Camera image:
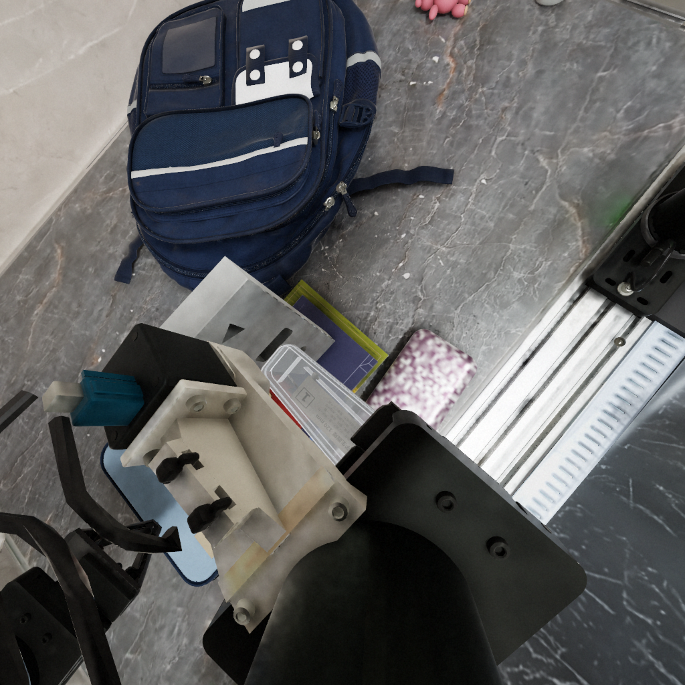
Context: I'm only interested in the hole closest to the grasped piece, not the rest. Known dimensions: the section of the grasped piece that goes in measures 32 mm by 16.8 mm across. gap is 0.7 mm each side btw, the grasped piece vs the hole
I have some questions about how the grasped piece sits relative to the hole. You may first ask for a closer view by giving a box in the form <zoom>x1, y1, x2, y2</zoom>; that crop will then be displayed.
<zoom>190, 280, 400, 490</zoom>
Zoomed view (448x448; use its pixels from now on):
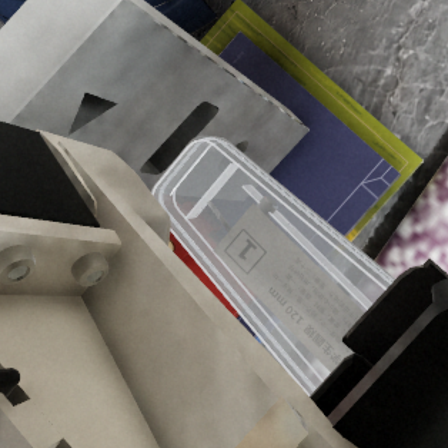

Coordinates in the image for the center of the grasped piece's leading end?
(180,163)

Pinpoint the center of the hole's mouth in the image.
(180,139)

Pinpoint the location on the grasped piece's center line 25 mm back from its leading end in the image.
(232,215)

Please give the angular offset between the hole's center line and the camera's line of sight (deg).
68

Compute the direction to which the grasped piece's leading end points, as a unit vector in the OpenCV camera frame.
[-0.72, -0.66, 0.22]

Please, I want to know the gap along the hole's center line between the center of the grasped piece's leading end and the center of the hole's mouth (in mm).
11

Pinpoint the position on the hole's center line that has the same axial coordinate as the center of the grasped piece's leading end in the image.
(200,159)

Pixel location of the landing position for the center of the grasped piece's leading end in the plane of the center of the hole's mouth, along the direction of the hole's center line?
(159,141)

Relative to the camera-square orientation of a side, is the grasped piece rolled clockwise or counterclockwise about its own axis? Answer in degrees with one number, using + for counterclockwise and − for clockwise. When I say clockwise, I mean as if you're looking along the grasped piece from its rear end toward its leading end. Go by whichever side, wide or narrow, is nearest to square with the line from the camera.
19

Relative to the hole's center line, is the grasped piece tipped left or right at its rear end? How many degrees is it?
1° right

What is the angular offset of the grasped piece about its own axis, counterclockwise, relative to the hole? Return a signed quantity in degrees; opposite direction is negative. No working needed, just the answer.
7

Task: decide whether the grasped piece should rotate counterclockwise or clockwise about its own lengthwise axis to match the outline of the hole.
Clockwise

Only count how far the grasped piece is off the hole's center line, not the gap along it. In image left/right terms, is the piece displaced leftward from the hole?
Yes

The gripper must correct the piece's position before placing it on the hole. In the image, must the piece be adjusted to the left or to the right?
To the right

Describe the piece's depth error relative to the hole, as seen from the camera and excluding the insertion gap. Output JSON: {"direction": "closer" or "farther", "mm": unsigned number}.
{"direction": "closer", "mm": 11}
